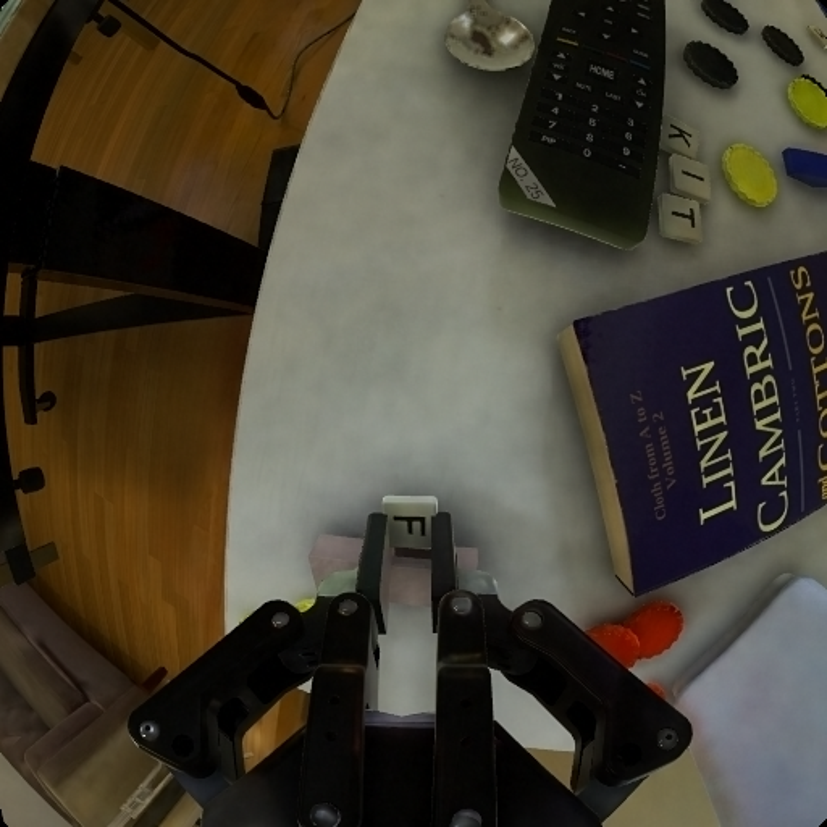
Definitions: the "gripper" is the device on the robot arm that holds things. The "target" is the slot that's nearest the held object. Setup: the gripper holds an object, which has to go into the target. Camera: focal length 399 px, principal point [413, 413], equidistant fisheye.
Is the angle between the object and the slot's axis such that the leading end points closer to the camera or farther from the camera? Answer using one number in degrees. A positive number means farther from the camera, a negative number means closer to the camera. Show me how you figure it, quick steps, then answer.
Leading end at [410, 545]
10 mm back along its center line: [410, 521]
If it were straight, that would be at [409, 524]
The difference has a component of 2.5 px farther from the camera
At about 1.71 px/mm, that's 2.5 / 1.71 = 1.5 mm
Its rear end leans asin(1.5 / 10) = 9° that way, so its leading end points closer to the camera
Answer: -9
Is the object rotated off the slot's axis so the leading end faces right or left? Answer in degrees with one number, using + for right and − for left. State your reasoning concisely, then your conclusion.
Leading end at [410, 545]
10 mm back along its center line: [410, 521]
If it were straight, that would be at [409, 524]
The difference has a component of 0.3 px right
At about 2.84 px/mm, that's 0.3 / 2.84 = 0.1 mm
Its rear end leans asin(0.1 / 10) = 1° that way, so its leading end points left
Answer: -1
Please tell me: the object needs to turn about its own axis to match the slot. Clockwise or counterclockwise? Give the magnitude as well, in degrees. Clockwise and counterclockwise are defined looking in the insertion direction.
Clockwise, 4°
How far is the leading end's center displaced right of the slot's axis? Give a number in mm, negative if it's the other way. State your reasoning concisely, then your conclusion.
Leading end at [410, 545], slot at [417, 553]
Gap along the axis ≈ 9.4 mm
Pushed straight in, it lands at [411, 563]
Its miss has a component of 6.3 px left
Scale that way ≈ 2.61 px/mm
Offset = 6.3 / 2.61 = 2.4 mm
Answer: -2.4
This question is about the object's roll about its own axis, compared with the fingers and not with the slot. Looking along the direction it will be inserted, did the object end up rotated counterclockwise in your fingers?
No
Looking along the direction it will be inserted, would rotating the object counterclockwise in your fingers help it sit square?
Yes
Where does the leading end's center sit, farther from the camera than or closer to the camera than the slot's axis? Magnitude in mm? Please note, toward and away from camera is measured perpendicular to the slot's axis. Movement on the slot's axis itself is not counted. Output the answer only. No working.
Closer, 5.9 mm
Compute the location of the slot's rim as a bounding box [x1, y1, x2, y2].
[391, 546, 443, 560]
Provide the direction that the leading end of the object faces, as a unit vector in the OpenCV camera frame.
[0.03, 0.97, 0.23]
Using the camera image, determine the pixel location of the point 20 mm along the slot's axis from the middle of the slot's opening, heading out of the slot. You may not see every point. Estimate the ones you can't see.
[416, 512]
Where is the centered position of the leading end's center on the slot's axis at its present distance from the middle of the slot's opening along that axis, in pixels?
[417, 535]
